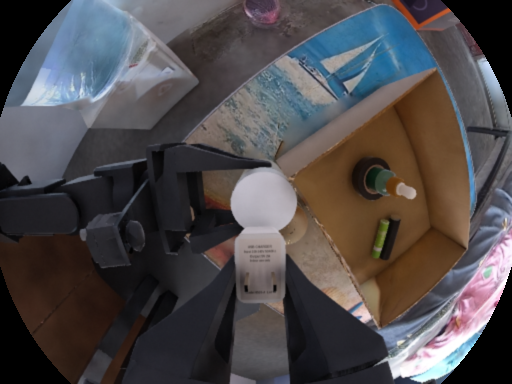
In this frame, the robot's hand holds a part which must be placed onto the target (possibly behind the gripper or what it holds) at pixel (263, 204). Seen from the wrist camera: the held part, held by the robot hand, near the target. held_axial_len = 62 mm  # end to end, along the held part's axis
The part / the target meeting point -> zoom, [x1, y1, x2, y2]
[130, 90, 420, 380]
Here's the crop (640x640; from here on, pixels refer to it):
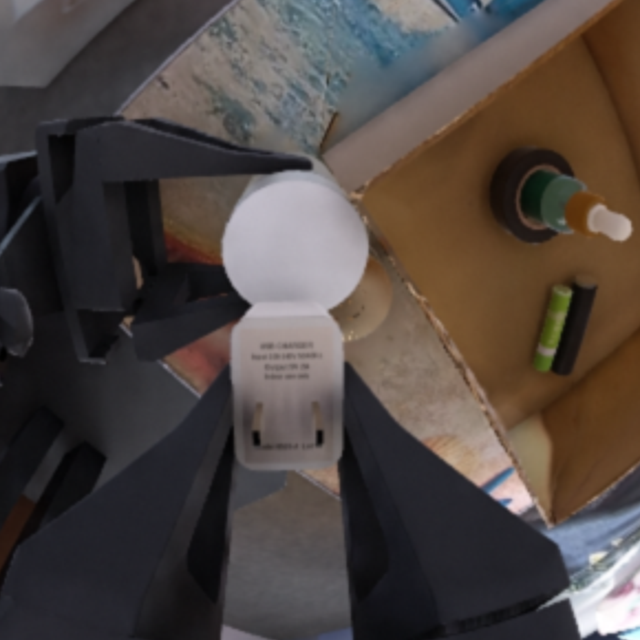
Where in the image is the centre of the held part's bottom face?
(287, 356)
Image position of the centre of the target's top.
(295, 253)
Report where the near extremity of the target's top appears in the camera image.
(293, 180)
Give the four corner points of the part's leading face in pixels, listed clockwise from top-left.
(248, 301), (323, 300), (325, 407), (251, 409)
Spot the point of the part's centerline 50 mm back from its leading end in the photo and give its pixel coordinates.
(287, 401)
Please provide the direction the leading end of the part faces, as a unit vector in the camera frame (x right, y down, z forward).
[0.02, 0.11, 0.99]
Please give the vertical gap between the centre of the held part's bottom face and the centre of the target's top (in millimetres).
11.5 mm
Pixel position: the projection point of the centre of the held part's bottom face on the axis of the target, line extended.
(296, 266)
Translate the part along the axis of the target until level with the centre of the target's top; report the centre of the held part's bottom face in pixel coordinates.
(287, 339)
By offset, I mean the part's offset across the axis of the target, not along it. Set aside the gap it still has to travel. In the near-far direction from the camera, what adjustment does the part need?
Move it nearer the camera.
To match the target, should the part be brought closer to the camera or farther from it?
Closer
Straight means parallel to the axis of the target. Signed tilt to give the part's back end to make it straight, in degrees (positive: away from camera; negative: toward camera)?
+22°
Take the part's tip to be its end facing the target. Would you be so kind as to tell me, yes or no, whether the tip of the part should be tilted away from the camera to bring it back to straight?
No
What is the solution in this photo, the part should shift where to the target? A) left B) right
B
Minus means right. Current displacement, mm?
3.5 mm
